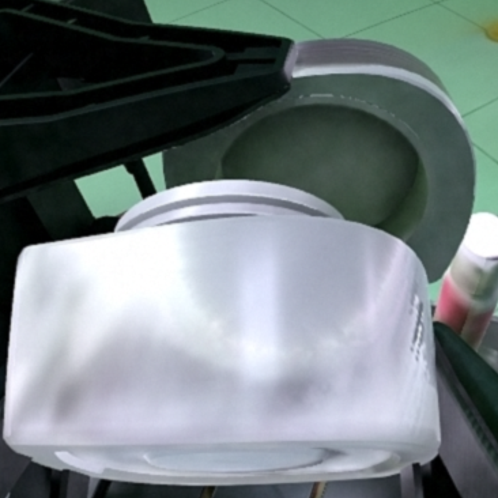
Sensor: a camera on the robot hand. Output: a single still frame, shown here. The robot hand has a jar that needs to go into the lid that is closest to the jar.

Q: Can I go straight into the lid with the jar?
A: No. Swing the jar's tail end 5.2° left and 19.5° towards the camera, pivoting on its leading end. Move the jar 14.1 mm right and 3.4 mm away from the camera. Then guide it straight in.

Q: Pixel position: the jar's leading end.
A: (232, 247)

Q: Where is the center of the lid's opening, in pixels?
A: (321, 199)

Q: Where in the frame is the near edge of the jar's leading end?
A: (230, 179)

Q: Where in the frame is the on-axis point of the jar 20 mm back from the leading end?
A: (232, 376)

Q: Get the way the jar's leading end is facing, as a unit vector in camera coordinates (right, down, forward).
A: [0.00, -0.91, 0.41]

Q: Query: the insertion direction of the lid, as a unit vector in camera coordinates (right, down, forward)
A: [0.10, -0.72, 0.69]

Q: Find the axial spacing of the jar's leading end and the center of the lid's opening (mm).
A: 17.4

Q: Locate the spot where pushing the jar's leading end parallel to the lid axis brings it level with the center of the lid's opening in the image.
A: (241, 179)

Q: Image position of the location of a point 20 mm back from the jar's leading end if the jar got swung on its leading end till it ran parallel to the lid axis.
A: (217, 353)
